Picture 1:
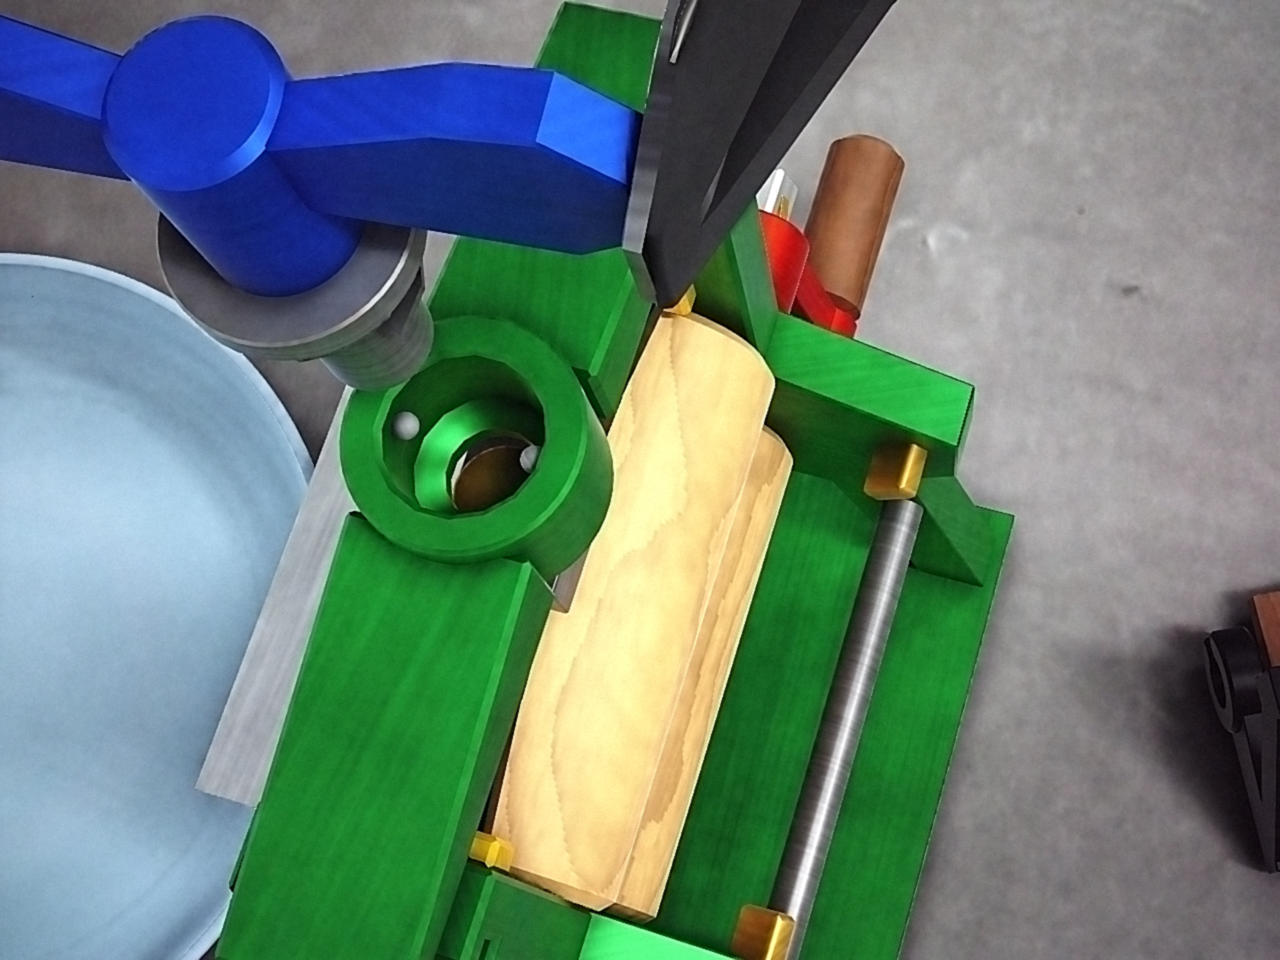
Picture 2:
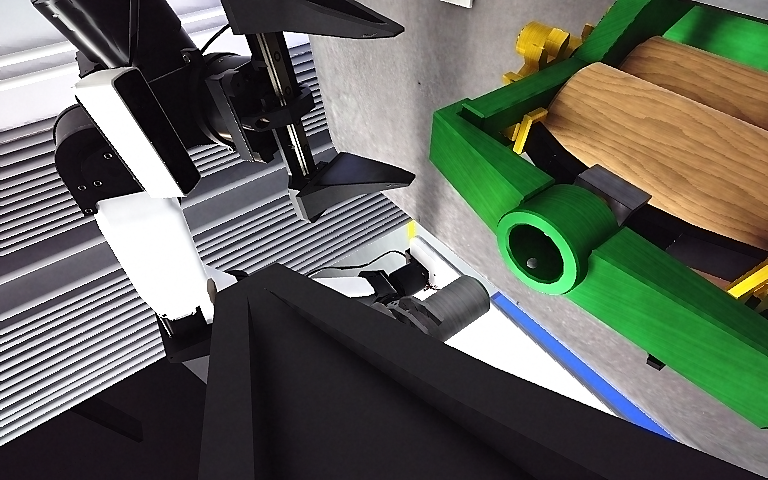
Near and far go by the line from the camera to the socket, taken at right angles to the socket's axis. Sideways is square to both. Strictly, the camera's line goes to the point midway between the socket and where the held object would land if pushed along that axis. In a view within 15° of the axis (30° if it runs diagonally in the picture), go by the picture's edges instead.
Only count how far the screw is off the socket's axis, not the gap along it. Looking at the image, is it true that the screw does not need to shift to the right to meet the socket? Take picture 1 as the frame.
No

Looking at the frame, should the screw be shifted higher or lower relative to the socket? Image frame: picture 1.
Lower
